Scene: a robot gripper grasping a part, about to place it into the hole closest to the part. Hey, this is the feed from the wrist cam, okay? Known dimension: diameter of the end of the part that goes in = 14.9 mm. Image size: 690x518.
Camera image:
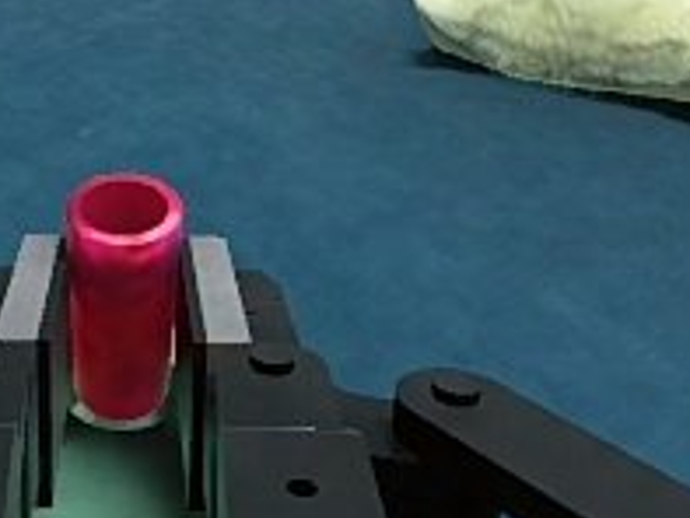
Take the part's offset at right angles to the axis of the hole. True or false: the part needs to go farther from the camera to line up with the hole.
True

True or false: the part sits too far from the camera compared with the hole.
False

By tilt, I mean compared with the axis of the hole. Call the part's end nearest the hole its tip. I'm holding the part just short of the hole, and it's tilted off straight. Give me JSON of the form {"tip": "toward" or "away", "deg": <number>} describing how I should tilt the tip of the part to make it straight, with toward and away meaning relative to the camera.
{"tip": "toward", "deg": 3.6}

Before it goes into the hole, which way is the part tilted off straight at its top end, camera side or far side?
Camera side
